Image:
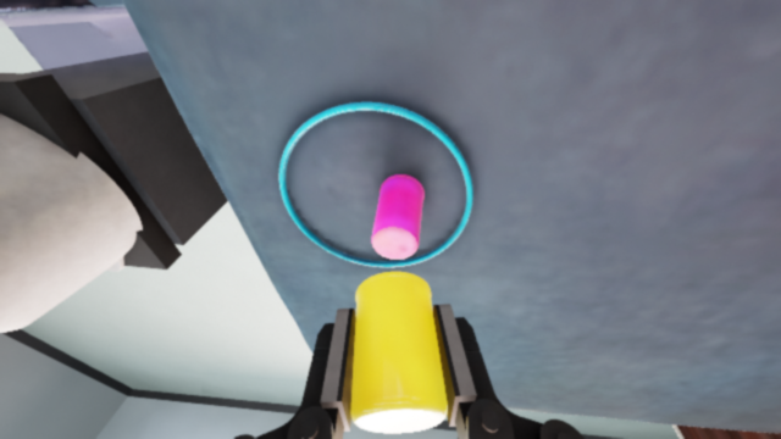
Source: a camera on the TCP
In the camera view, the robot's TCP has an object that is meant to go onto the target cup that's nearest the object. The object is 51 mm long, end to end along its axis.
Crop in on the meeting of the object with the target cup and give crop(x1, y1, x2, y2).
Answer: crop(200, 129, 510, 439)
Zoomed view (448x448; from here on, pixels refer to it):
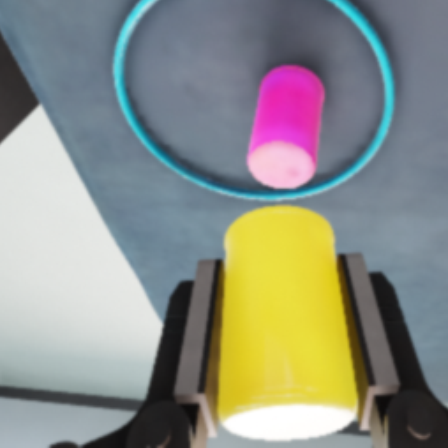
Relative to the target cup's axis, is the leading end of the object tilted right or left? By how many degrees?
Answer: Left, 9°
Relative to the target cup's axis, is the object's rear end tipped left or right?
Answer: Right
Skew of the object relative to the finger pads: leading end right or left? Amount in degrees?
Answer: 0°
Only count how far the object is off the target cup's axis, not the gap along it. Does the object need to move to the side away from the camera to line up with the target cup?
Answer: No
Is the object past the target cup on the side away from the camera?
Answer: Yes
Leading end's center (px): x=279, y=240
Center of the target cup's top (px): x=281, y=167
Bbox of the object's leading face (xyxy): [225, 205, 333, 269]
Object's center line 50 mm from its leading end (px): x=288, y=416
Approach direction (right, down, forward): [0.11, -0.63, 0.77]
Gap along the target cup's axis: 33 mm
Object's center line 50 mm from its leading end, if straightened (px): x=257, y=415
